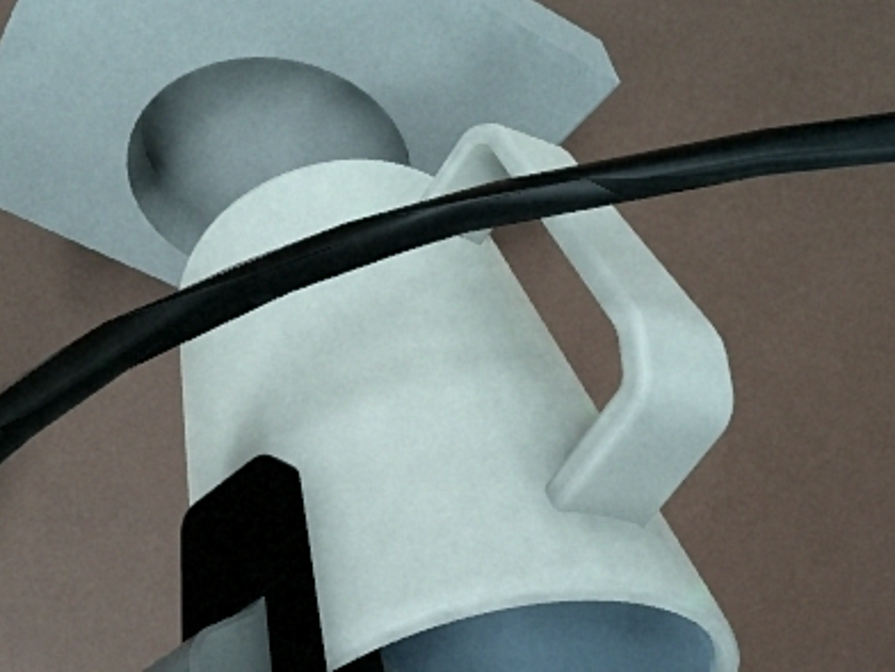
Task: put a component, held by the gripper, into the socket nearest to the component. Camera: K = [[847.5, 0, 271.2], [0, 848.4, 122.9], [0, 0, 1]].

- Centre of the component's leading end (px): x=334, y=285
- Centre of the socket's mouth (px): x=267, y=179
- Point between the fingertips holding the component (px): x=265, y=496
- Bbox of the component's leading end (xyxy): [180, 156, 481, 391]
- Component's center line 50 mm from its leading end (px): x=387, y=451
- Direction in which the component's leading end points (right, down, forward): [-0.15, -0.51, 0.85]
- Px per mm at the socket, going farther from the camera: 2.8
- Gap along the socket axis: 33 mm
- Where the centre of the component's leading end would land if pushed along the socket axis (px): x=337, y=199
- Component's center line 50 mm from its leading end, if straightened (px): x=327, y=464
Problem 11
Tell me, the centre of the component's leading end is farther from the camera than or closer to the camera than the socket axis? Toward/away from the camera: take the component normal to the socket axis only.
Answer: Farther
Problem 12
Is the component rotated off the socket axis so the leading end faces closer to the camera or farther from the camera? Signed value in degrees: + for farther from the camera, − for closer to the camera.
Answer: +5
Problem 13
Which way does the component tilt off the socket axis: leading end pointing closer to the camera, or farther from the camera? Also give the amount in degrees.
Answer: Farther, 5°
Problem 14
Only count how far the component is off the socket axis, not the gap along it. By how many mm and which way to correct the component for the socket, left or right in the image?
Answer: 20 mm left
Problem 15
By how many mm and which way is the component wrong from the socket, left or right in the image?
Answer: 20 mm right
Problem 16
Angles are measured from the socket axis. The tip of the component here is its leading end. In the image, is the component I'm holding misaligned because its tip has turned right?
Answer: No
